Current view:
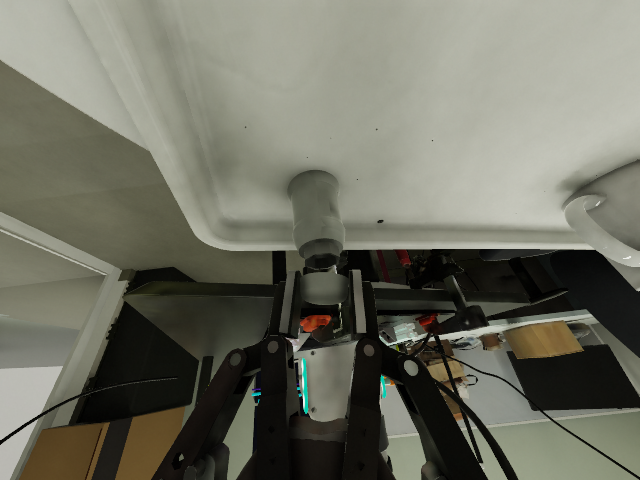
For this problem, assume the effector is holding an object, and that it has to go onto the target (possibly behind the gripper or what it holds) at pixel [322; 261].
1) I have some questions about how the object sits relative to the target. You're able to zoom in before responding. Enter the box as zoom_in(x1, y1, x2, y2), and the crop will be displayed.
zoom_in(270, 230, 370, 330)
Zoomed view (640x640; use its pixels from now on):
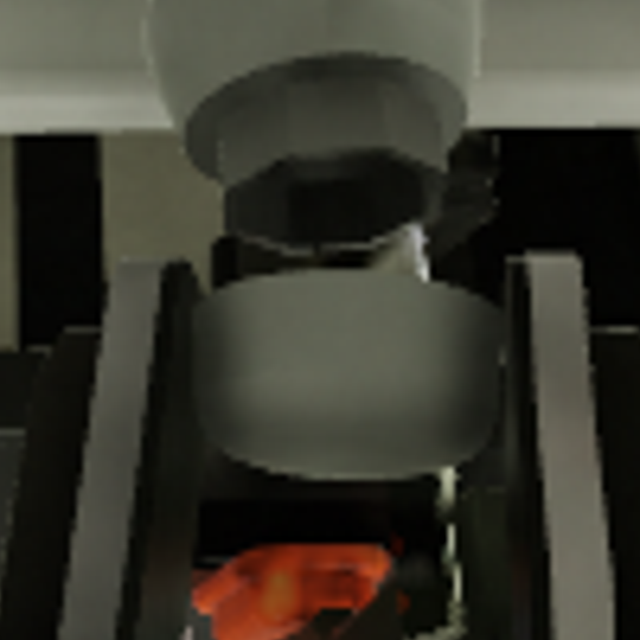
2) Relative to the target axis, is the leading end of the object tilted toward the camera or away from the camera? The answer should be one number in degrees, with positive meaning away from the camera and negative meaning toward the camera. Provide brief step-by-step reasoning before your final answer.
If it were straight, the object would be seen about 69° from end-on
It's seen about 72° from end-on
Its rear end leans 72 - 69 = 3° away from the camera, so its leading end points toward the camera
Final answer: -3
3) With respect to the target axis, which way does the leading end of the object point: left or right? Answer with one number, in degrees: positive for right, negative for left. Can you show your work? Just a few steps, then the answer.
Leading end at (348, 325)
10 mm back along its center line: (346, 427)
If it were straight, that would be at (360, 424)
The difference has a component of 14.9 px left
At about 10.52 px/mm, that's 14.9 / 10.52 = 1.4 mm
Its rear end leans asin(1.4 / 10) = 8° that way, so its leading end points right
Final answer: 8
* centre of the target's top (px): (335, 204)
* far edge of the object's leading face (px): (355, 371)
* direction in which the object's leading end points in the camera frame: [0.03, -0.87, 0.48]
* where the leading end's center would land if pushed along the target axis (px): (332, 197)
